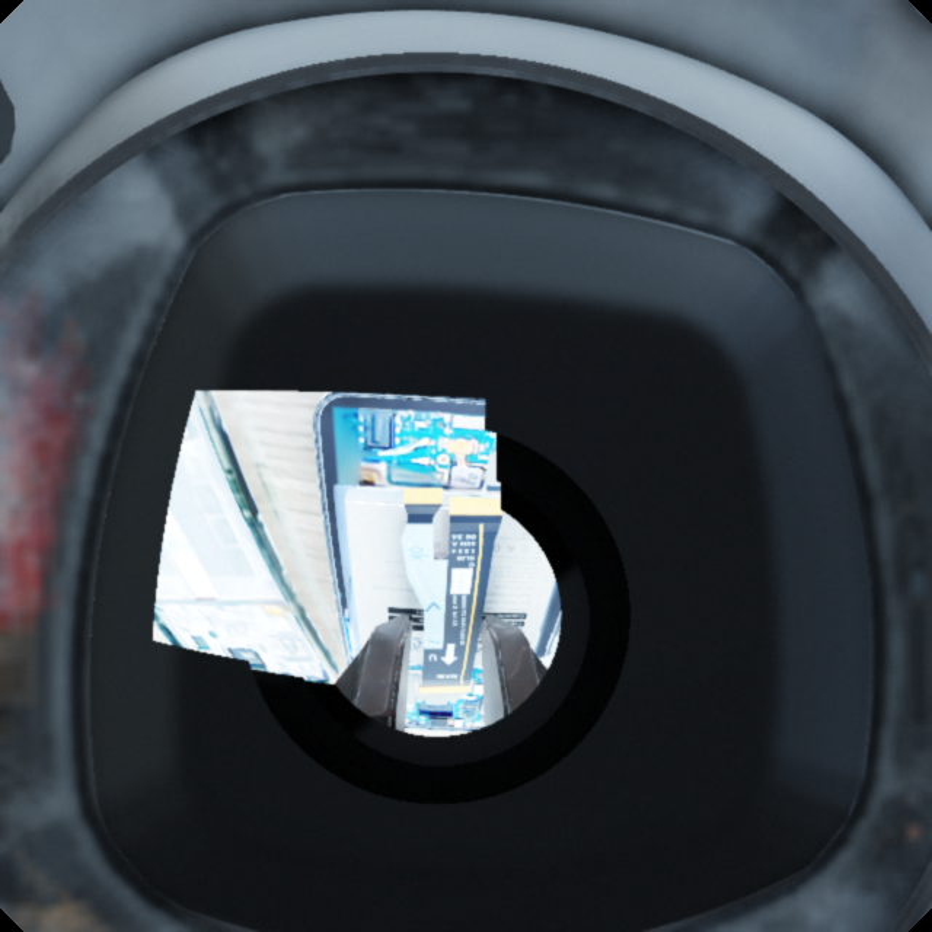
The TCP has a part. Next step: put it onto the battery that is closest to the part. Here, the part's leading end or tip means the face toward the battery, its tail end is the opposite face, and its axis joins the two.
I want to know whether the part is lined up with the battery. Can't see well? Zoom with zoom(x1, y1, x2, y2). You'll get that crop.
zoom(290, 410, 730, 850)
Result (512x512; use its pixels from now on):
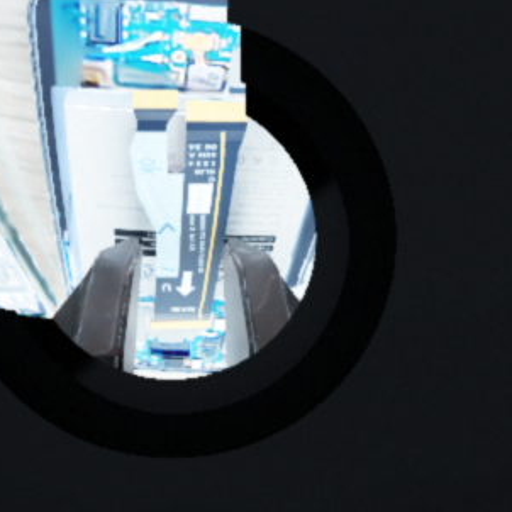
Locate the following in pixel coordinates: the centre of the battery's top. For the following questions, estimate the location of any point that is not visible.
(189, 219)
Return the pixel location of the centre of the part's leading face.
(189, 239)
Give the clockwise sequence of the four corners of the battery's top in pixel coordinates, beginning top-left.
(60, 102), (332, 116), (280, 295), (85, 288)
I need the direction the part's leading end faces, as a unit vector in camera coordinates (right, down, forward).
[-0.04, -0.51, 0.86]
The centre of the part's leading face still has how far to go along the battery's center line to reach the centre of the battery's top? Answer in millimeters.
2.8 mm
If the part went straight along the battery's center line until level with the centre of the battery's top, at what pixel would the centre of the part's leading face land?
(189, 231)
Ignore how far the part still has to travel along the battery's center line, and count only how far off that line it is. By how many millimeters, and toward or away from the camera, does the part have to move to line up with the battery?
4.4 mm toward the camera.
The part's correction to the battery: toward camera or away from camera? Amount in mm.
Toward camera, 4.4 mm.
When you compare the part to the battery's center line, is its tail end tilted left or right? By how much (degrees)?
1° right
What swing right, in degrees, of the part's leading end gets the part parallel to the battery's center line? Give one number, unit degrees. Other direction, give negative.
1
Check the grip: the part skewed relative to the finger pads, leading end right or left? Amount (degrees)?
Can't tell exactly from this view: probably between 30° left and 15° right. A closer look or another angle would help.
